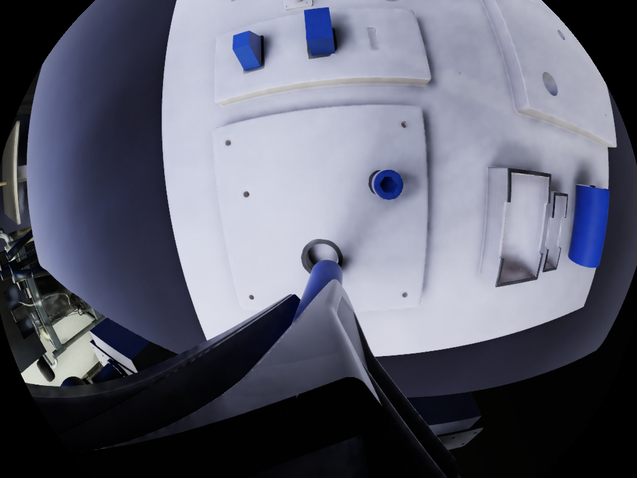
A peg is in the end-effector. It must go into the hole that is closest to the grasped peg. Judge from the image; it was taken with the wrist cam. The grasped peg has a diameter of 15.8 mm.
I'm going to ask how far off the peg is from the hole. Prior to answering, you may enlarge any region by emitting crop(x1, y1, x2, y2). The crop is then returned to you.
crop(280, 230, 380, 330)
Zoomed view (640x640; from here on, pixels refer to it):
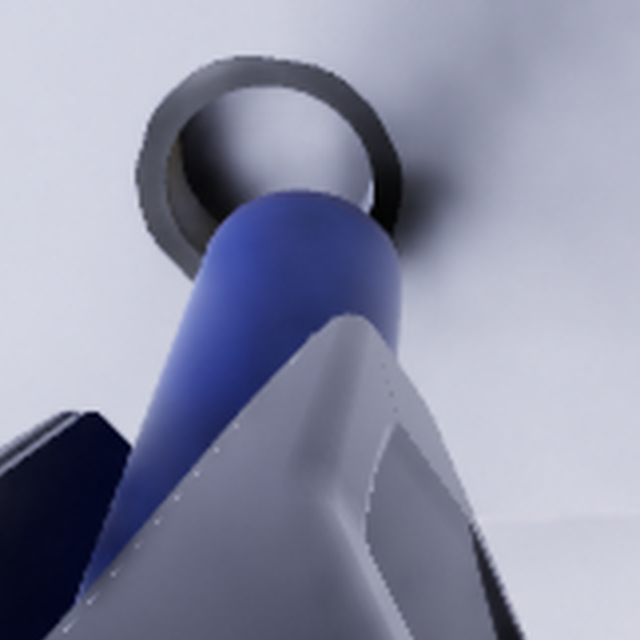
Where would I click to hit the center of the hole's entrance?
(268,186)
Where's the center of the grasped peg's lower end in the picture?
(302,280)
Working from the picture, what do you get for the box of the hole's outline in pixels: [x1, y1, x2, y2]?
[164, 86, 373, 282]
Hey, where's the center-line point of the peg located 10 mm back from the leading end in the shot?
(290,339)
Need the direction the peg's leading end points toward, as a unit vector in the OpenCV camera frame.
[0.13, -0.28, 0.95]
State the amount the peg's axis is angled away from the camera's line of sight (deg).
26 degrees
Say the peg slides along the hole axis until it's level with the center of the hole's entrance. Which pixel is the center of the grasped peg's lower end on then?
(308,247)
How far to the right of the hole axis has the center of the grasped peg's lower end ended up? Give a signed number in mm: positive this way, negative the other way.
4.4
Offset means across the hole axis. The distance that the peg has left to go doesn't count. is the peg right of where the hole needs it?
yes
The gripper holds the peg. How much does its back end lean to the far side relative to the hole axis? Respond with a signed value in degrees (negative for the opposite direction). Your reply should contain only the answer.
0
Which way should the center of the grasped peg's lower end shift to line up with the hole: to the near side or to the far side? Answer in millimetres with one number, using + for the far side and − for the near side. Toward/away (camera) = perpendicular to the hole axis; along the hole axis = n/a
-4.4
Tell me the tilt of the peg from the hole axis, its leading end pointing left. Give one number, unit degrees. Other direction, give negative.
-1
